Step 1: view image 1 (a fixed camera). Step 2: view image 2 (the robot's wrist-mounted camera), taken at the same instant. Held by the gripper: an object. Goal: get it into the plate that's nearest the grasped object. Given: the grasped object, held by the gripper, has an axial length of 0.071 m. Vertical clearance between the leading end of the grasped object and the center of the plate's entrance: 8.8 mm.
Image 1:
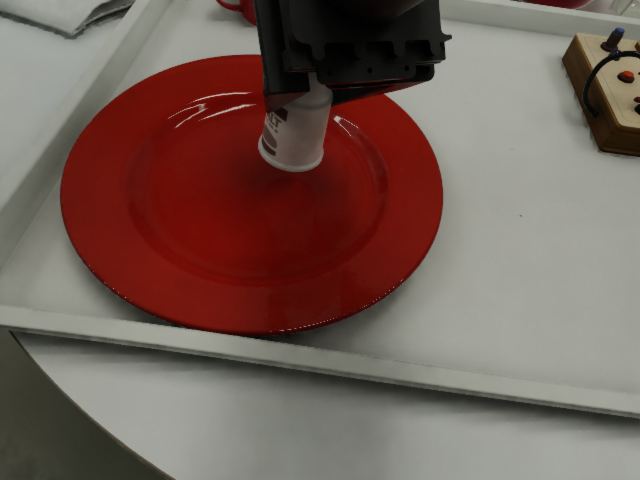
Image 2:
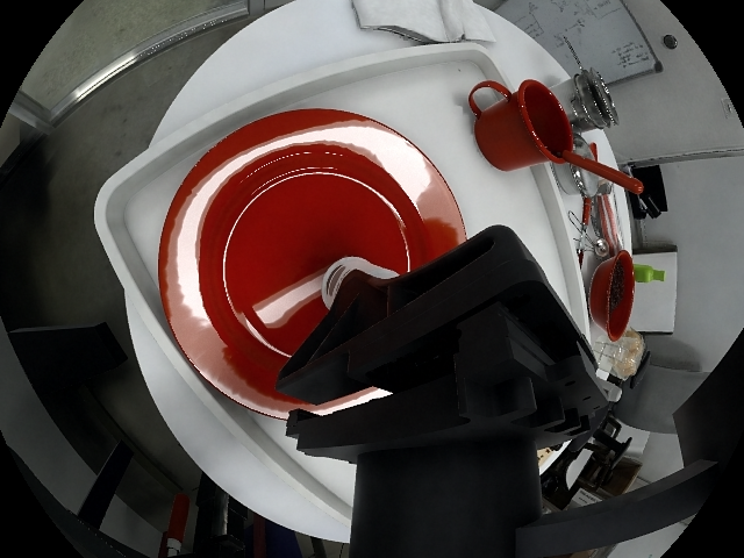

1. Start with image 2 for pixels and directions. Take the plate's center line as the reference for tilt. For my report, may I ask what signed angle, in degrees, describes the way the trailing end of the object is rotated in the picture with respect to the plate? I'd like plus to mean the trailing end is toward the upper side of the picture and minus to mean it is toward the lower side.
-4°

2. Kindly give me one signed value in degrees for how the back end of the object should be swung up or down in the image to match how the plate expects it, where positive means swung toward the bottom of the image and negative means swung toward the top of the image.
-4°

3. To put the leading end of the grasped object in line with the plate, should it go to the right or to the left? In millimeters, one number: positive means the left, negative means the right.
20.0

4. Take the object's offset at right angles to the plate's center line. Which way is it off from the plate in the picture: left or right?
Right

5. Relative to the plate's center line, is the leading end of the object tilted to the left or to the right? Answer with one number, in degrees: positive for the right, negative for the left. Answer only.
-6

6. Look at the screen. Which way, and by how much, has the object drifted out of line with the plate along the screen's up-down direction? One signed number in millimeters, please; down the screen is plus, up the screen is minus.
+7.2 mm

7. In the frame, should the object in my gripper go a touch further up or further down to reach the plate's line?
up

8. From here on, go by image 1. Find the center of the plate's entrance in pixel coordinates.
[264, 169]

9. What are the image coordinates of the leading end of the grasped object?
[290, 149]

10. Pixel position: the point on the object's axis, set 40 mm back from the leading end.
[300, 100]

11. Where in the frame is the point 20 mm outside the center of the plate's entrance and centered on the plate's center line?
[264, 147]

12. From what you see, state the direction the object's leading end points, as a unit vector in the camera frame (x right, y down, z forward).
[-0.20, 0.62, 0.76]

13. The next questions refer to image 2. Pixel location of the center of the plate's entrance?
[322, 277]

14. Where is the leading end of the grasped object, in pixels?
[351, 287]

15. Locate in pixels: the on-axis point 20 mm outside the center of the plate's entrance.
[326, 280]

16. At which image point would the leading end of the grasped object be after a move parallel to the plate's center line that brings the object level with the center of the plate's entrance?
[348, 286]

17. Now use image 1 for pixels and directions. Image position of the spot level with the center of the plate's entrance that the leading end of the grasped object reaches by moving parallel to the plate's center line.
[290, 159]
